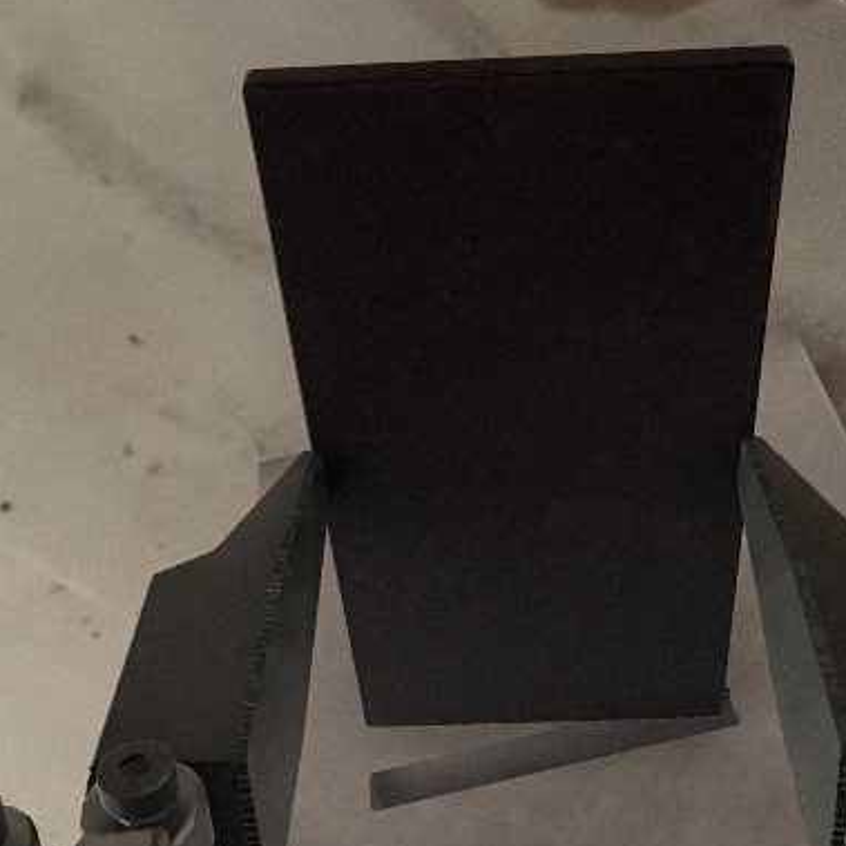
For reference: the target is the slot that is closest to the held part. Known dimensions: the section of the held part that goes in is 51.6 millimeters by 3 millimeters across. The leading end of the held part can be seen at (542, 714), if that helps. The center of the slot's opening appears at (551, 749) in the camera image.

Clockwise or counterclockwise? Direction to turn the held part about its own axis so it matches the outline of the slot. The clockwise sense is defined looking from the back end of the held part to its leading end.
Counterclockwise
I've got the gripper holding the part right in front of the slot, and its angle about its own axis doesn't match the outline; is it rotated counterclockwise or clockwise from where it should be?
It's rotated 6.9° clockwise from where it should be.
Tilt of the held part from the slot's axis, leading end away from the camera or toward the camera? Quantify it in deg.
9.5° away
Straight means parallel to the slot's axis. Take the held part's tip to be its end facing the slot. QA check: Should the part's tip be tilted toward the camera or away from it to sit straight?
The tip should be tilted 9.5° toward the camera.
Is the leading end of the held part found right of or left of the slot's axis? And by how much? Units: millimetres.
0.2 mm right
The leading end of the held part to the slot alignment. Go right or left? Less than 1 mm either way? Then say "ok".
ok
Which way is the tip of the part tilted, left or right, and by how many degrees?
Left, 8.6 degrees
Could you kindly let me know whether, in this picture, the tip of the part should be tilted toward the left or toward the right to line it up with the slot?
The tip should be tilted toward the right.
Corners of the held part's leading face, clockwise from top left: (365, 711), (719, 700), (722, 718), (364, 729)
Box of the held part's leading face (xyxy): [364, 700, 722, 729]
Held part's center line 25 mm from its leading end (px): (537, 611)
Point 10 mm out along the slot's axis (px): (537, 705)
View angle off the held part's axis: 32.7°
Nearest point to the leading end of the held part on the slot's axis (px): (541, 717)
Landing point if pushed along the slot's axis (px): (552, 746)
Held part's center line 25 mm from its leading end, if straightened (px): (503, 596)
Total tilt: 12.8°
